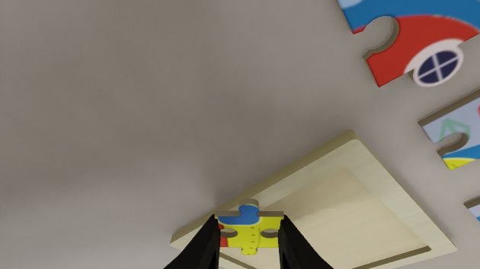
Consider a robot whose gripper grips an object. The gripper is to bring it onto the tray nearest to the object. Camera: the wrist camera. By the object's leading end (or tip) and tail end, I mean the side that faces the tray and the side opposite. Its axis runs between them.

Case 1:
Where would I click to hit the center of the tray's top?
(311, 242)
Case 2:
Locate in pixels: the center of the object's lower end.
(249, 227)
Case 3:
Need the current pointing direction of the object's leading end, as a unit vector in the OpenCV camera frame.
[0.02, -0.64, 0.76]
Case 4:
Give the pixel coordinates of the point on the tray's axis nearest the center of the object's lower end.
(312, 250)
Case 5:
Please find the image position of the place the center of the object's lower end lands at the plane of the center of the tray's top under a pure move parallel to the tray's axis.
(249, 220)
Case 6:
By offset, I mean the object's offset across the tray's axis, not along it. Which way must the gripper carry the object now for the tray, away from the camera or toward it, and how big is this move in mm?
Away from the camera, 26 mm.
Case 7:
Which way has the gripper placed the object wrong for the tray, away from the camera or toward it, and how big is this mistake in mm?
Toward the camera, 26 mm.
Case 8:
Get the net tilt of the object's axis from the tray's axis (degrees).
1°
